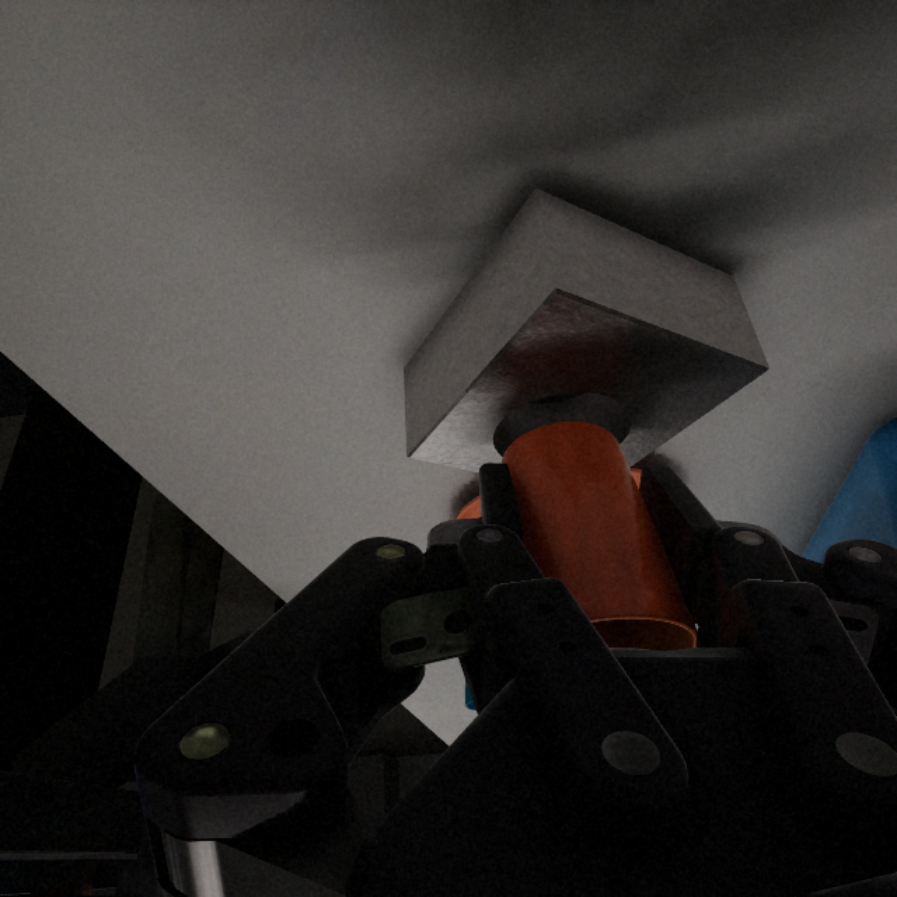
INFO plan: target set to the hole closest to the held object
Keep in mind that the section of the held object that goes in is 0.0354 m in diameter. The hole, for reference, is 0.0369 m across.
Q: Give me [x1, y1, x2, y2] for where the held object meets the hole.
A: [290, 280, 720, 710]
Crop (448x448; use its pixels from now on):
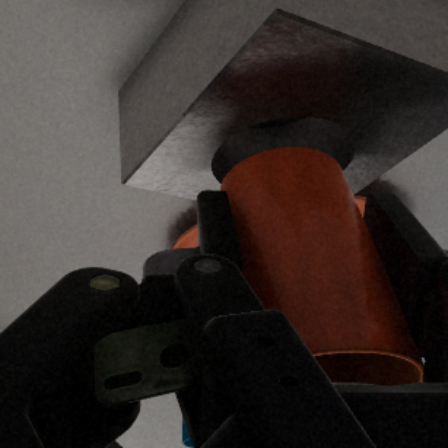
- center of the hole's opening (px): (282, 159)
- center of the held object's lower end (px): (280, 184)
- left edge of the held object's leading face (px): (219, 196)
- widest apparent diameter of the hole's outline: 146 px
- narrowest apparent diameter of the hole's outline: 76 px
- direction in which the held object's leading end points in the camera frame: [-0.06, -0.79, 0.61]
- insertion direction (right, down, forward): [-0.06, -0.85, 0.53]
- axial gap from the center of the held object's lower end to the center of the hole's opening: 9.0 mm
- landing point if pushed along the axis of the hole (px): (275, 154)
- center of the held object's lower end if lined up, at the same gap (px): (288, 189)
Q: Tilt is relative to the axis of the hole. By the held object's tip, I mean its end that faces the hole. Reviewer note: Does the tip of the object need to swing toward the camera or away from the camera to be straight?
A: The tip needs to swing 5.7° toward the camera.
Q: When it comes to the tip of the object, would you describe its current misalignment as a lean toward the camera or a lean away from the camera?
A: Away
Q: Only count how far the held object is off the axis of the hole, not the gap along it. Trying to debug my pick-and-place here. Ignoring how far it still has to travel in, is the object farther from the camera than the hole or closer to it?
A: Closer
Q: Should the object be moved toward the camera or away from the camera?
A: away from the camera
